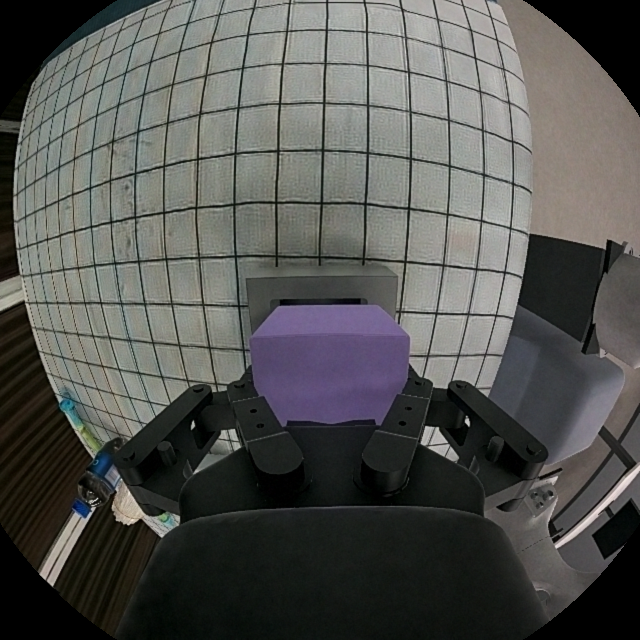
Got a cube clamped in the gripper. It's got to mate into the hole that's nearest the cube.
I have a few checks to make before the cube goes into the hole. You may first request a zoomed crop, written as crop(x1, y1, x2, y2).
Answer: crop(210, 240, 470, 500)
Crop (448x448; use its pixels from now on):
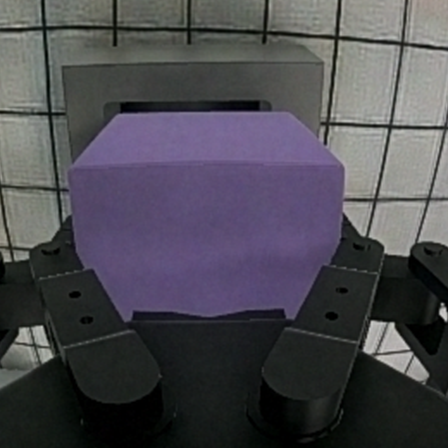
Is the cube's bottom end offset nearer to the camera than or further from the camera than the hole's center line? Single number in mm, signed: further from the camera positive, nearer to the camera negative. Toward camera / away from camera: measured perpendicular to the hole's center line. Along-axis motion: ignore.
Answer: -1.0
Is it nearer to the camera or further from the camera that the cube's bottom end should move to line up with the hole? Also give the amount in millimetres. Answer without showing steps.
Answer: 1.0 mm further
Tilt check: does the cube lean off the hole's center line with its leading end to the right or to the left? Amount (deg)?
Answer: 0°
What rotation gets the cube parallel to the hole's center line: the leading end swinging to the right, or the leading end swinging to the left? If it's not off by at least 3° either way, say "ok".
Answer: ok
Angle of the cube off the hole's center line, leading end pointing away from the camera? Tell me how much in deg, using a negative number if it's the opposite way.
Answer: +7
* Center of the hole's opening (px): (188, 177)
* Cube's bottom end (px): (205, 194)
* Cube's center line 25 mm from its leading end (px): (206, 220)
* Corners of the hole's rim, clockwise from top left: (102, 102), (272, 100), (264, 241), (116, 241)
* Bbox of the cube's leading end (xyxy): [114, 109, 293, 267]
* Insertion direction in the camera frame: [0.02, -0.36, 0.93]
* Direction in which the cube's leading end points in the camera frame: [0.02, -0.24, 0.97]
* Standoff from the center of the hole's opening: 17.8 mm
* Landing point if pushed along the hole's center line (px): (205, 175)
